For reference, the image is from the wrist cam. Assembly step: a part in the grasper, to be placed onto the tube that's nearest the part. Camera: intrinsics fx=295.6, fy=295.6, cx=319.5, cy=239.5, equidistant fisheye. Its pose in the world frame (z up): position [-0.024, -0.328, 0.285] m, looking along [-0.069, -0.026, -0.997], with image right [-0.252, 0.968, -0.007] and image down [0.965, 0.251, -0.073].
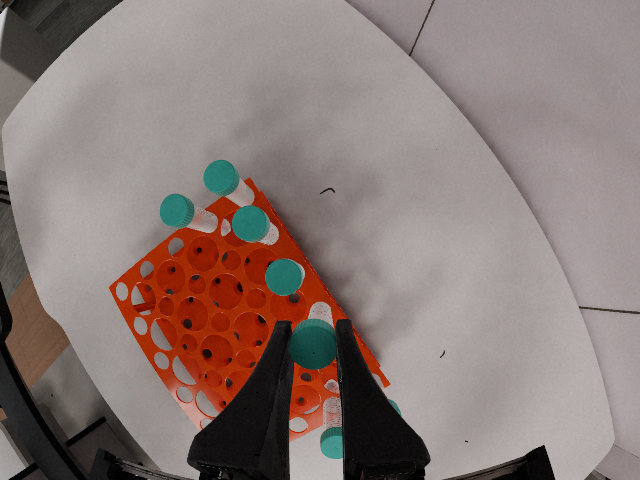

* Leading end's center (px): [314, 340]
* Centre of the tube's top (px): [319, 331]
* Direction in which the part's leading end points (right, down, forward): [0.03, -0.02, 1.00]

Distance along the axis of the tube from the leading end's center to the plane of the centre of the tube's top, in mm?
Hard to tell when looking along the axis: roughly 18 to 36 mm. A side view would help.
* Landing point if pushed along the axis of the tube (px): [315, 325]
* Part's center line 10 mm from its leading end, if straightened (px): [313, 346]
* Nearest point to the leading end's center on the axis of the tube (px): [318, 348]

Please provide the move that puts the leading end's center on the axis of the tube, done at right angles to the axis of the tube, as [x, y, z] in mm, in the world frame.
[3.4, 3.0, 0.0]

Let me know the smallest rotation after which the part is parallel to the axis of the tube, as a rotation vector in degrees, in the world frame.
[0, -6, 0]

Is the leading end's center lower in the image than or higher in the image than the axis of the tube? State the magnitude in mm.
Higher, 4.0 mm

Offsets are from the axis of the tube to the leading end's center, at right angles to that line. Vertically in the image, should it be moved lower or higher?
Lower

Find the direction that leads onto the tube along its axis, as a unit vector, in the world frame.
[0.00, 0.00, -1.00]

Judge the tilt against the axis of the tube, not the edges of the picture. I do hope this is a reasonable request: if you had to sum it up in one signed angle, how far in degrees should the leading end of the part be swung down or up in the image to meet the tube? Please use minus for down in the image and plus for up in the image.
-6°

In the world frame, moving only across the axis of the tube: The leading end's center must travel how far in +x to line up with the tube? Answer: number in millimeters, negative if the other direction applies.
3.4

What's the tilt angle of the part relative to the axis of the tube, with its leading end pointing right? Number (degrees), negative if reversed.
1
